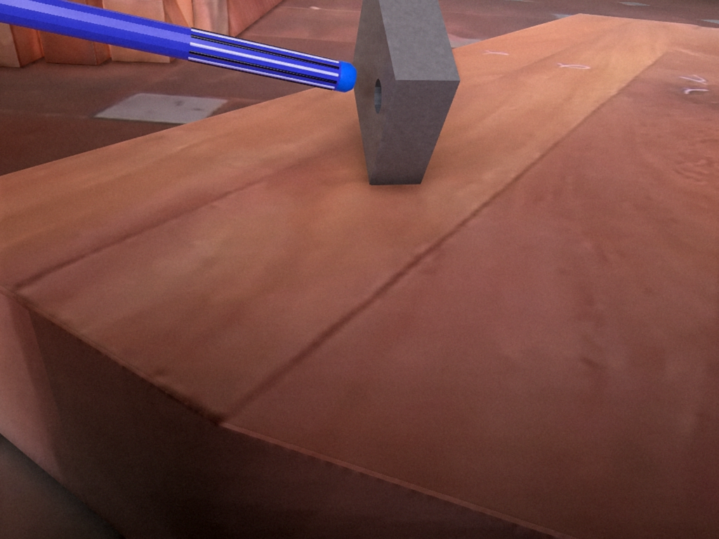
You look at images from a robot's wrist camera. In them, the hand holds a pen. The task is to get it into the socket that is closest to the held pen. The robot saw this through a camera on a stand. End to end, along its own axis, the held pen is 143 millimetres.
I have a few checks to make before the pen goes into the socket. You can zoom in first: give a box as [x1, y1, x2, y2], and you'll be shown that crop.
[250, 0, 440, 190]
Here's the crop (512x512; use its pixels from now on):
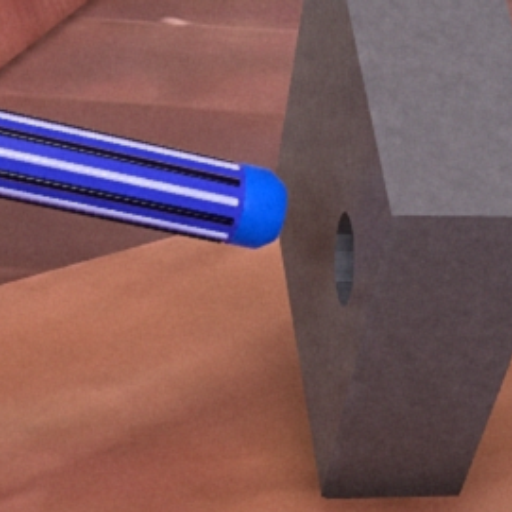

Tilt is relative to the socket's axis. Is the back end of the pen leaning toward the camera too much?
Yes

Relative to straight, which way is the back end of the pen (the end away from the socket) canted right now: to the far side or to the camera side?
Camera side

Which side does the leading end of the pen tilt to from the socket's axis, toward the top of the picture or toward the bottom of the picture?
Down

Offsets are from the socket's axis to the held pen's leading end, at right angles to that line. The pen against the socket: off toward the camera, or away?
toward the camera
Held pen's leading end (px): (277, 212)
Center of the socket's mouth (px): (344, 260)
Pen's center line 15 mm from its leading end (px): (109, 177)
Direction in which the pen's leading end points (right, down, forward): [0.94, 0.09, 0.34]
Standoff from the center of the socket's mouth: 6.4 mm
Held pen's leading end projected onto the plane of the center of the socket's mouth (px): (348, 213)
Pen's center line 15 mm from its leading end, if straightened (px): (104, 211)
